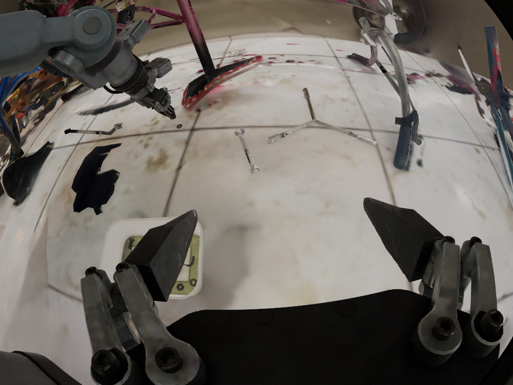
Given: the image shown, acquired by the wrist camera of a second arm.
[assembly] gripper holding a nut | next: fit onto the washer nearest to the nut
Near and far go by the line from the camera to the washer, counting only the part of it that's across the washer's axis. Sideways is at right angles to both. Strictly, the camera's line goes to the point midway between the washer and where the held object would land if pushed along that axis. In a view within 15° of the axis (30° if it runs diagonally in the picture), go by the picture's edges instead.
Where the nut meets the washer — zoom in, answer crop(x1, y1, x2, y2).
crop(130, 90, 230, 190)
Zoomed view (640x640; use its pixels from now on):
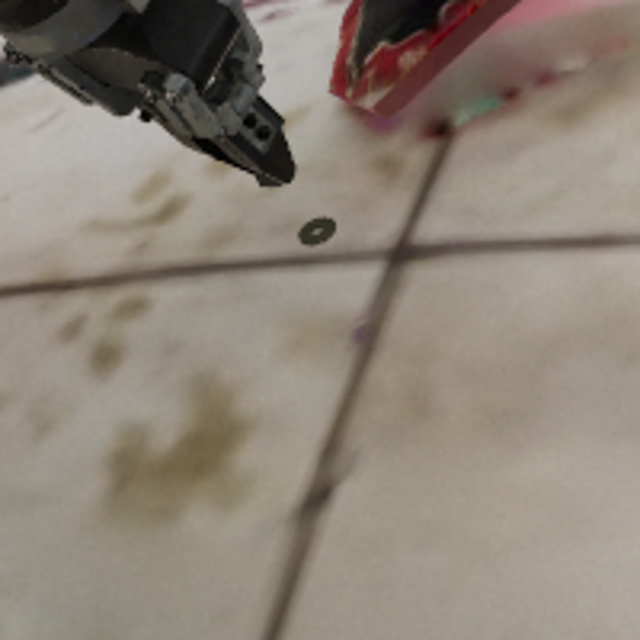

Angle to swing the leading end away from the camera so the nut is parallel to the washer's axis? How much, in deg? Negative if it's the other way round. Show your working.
If it were straight, the nut would be seen about 58° from end-on
It's seen about 52° from end-on
Its rear end leans 58 - 52 = 6° nearer to the camera, so its leading end points further from the camera
Answer: -6
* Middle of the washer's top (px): (316, 229)
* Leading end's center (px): (275, 175)
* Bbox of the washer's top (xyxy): [298, 216, 335, 242]
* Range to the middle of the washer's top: 59.4 cm
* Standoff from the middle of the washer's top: 34.0 mm
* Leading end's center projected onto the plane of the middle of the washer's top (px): (303, 240)
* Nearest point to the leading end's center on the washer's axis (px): (289, 164)
